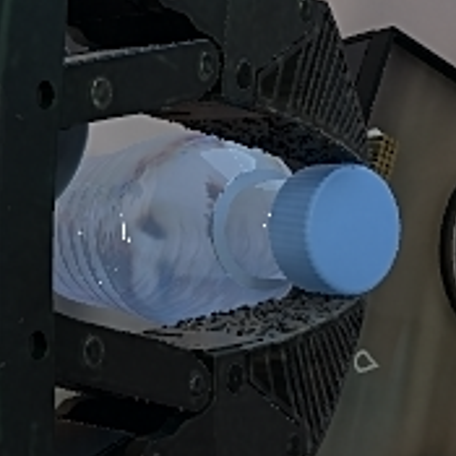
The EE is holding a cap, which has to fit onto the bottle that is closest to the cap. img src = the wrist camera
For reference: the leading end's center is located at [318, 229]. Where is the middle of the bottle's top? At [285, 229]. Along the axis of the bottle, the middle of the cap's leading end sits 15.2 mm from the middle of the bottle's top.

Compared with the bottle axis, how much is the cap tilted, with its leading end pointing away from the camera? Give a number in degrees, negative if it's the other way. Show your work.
Leading end at [318, 229]
10 mm back along its center line: [345, 229]
If it were straight, that would be at [342, 228]
The difference has a component of 3.4 px farther from the camera
At about 3.44 px/mm, that's 3.4 / 3.44 = 1.0 mm
Its back end leans asin(1.0 / 10) = 6° that way, so its leading end points closer to the camera
Final answer: -6
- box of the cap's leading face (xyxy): [268, 165, 363, 292]
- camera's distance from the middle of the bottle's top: 21.9 cm
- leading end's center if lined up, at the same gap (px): [319, 228]
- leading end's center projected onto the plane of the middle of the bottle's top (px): [284, 229]
